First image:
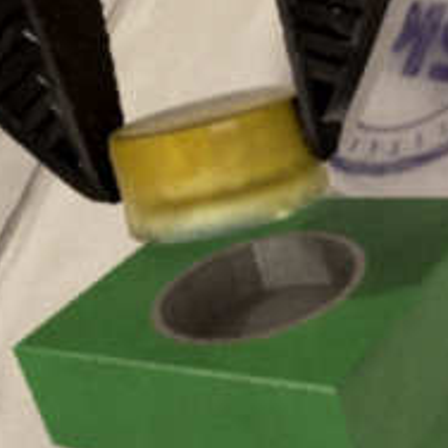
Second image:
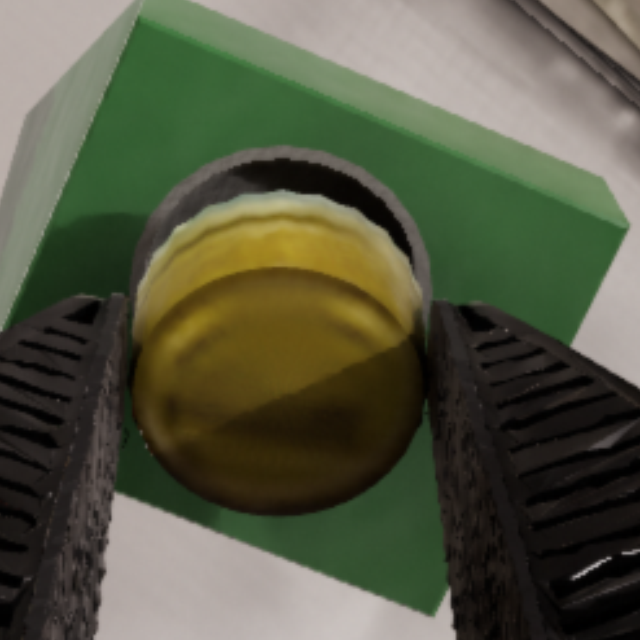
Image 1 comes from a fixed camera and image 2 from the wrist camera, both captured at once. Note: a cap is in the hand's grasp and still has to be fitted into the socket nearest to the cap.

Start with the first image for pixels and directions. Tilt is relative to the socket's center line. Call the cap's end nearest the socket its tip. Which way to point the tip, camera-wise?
Away from the camera.
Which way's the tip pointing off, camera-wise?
Toward the camera.
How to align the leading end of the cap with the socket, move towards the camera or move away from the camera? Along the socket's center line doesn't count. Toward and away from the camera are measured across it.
Away
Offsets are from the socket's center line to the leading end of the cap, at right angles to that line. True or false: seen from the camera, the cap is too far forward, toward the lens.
True
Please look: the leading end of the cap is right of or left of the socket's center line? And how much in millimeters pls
0 mm
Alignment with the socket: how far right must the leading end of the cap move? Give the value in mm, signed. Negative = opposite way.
0
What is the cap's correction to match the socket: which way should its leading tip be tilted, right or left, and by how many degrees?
Right, 3 degrees
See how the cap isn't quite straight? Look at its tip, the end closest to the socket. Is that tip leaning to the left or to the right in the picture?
Left
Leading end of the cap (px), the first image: [230, 208]
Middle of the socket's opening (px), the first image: [257, 283]
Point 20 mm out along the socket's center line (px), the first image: [217, 155]
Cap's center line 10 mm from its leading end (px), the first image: [212, 137]
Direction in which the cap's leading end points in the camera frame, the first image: [0.24, 0.94, 0.24]
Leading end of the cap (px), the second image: [279, 320]
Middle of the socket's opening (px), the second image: [280, 291]
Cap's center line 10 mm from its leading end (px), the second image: [278, 375]
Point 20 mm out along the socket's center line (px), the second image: [280, 365]
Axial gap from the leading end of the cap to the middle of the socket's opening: 13 mm
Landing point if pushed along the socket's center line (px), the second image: [279, 275]
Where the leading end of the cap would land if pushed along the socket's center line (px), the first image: [255, 289]
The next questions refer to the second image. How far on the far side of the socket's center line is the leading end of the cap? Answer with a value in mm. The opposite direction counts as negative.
-2
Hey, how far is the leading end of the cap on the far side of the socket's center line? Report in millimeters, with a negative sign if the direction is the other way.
-2
